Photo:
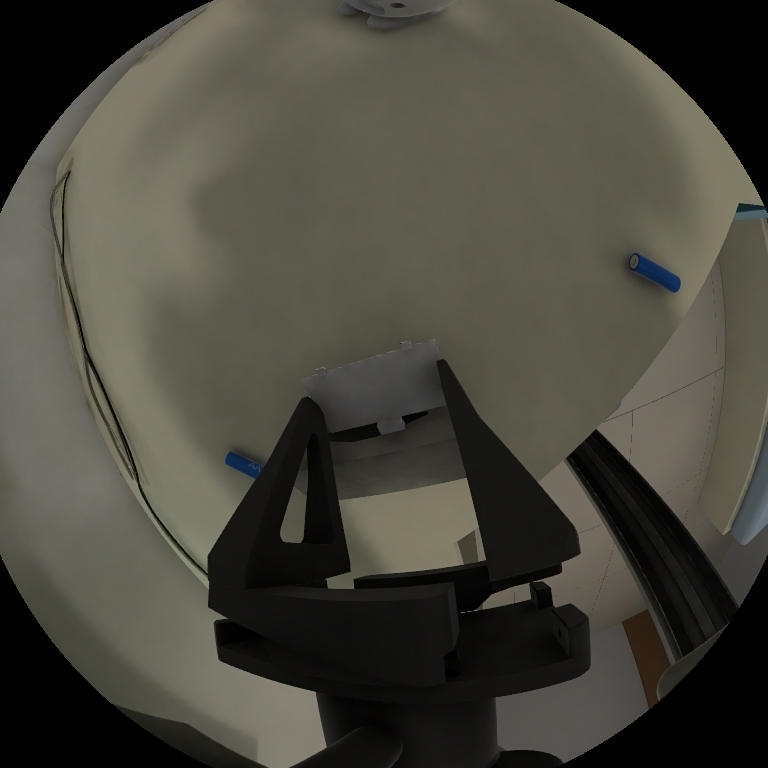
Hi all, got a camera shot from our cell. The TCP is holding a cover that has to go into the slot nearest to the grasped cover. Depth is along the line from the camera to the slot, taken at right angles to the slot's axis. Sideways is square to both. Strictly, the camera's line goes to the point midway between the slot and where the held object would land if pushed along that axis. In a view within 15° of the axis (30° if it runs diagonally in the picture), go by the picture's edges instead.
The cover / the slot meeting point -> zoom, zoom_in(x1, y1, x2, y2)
zoom_in(290, 230, 630, 570)
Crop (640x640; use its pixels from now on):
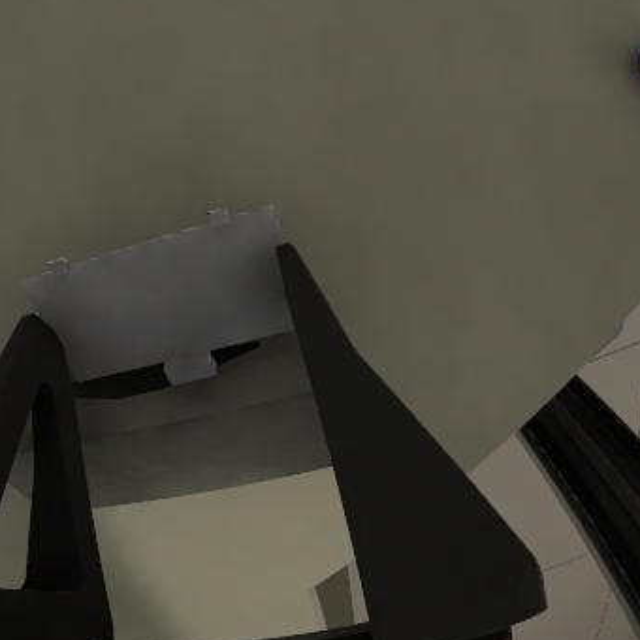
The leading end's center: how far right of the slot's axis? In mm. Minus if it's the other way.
11.7
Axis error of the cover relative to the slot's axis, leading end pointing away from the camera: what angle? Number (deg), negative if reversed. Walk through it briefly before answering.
Leading end at (194, 374)
30 mm back along its center line: (147, 271)
If it were straight, that would be at (146, 286)
The difference has a component of 13.9 px away from the camera
At about 2.87 px/mm, that's 13.9 / 2.87 = 4.8 mm
Its rear end leans asin(4.8 / 30) = 9° that way, so its leading end points toward the camera
Answer: -9
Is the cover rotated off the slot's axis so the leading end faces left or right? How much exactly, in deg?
Left, 4°
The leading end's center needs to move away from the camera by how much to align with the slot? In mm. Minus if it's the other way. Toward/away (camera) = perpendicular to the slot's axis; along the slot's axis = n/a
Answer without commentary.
12.6
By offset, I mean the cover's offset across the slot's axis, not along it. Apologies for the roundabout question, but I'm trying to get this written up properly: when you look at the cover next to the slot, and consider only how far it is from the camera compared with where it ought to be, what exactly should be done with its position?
Move it farther from the camera
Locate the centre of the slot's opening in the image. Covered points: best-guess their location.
(141, 377)
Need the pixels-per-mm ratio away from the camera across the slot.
2.7
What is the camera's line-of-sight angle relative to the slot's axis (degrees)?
45°
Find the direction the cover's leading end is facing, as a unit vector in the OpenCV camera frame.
[0.34, 0.80, 0.49]
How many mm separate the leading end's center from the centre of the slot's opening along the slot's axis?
4.4 mm
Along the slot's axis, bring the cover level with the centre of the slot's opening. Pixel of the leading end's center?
(200, 384)
